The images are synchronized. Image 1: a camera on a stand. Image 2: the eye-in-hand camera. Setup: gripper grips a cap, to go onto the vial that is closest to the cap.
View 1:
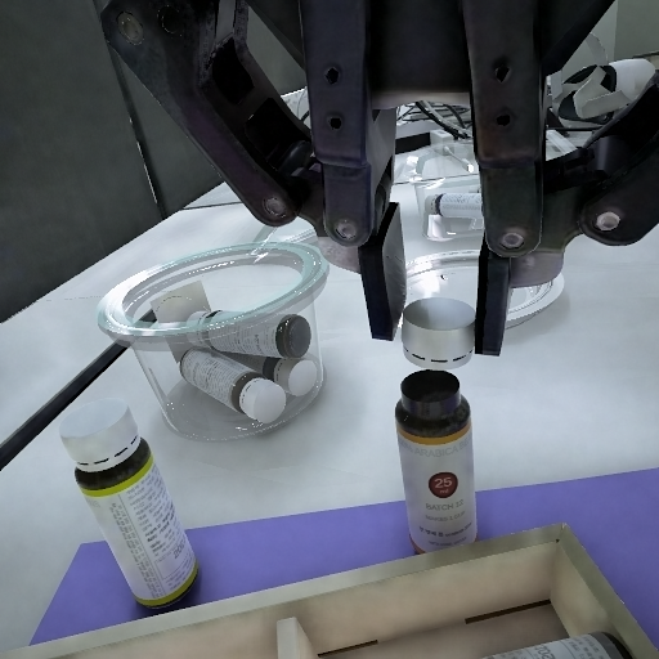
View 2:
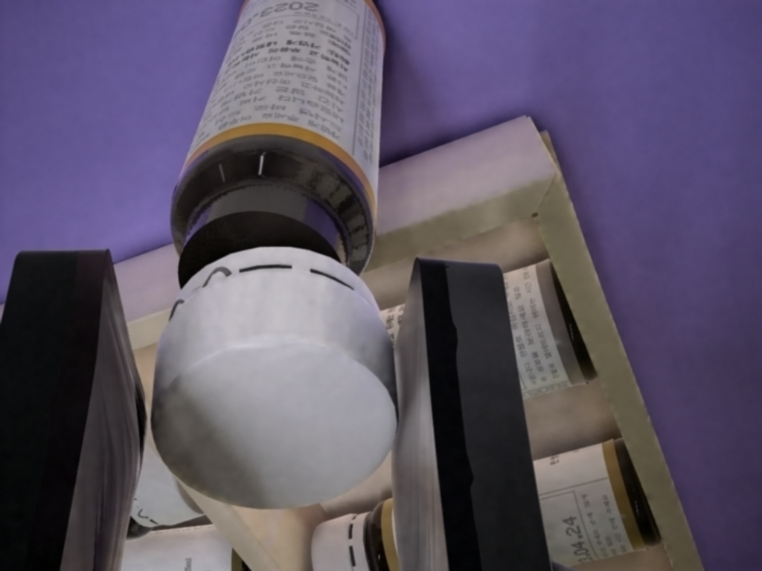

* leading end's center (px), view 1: (437, 351)
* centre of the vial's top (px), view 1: (429, 384)
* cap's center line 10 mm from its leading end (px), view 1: (438, 322)
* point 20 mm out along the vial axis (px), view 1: (424, 328)
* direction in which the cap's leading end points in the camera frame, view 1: [0.06, 0.87, 0.49]
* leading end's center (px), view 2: (276, 331)
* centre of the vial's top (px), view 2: (262, 282)
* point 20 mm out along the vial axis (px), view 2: (234, 413)
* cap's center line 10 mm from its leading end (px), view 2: (276, 404)
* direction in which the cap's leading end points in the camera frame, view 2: [-0.09, -0.61, 0.79]
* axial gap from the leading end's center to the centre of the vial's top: 11 mm
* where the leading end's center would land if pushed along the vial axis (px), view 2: (287, 267)
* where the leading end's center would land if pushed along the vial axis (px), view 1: (439, 381)
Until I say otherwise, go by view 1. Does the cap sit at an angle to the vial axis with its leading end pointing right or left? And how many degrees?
6.2° left
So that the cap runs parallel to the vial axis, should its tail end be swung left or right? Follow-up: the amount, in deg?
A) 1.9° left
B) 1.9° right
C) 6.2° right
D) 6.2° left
D
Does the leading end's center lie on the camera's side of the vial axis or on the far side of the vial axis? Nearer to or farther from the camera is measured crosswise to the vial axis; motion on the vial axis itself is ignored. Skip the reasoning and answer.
far side
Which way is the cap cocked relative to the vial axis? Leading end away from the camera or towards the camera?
away
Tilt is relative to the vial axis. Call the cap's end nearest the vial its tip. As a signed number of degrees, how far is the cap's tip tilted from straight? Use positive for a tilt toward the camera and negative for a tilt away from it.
-1.7°
